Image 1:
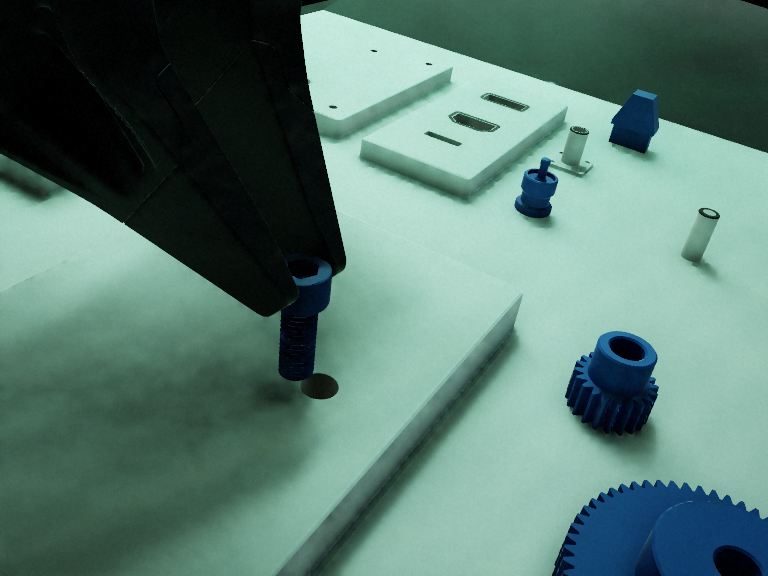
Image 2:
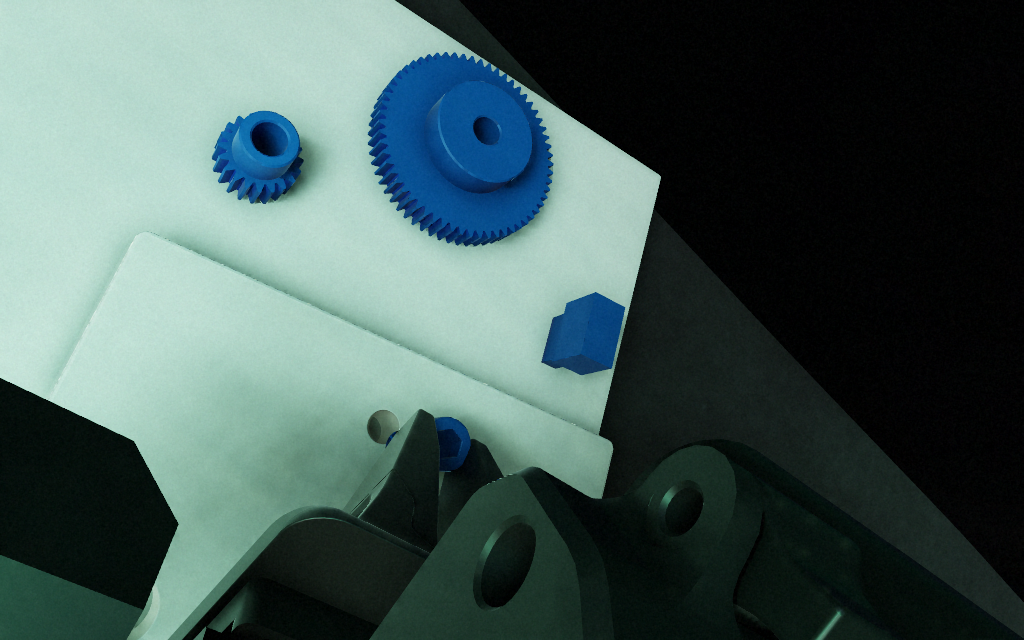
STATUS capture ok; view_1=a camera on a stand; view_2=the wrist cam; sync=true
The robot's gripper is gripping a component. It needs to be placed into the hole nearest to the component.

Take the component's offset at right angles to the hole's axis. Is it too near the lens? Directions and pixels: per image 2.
No
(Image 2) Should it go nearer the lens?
Yes
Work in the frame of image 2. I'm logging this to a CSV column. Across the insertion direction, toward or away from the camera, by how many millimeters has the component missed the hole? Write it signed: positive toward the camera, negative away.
-1.6
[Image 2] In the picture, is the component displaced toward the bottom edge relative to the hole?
Yes
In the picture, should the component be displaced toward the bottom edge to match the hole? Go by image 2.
No
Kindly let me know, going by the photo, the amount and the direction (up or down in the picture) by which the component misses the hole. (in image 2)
Down, 5.7 mm
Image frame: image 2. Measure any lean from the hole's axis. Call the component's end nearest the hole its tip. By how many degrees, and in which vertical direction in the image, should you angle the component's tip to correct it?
1.9° down
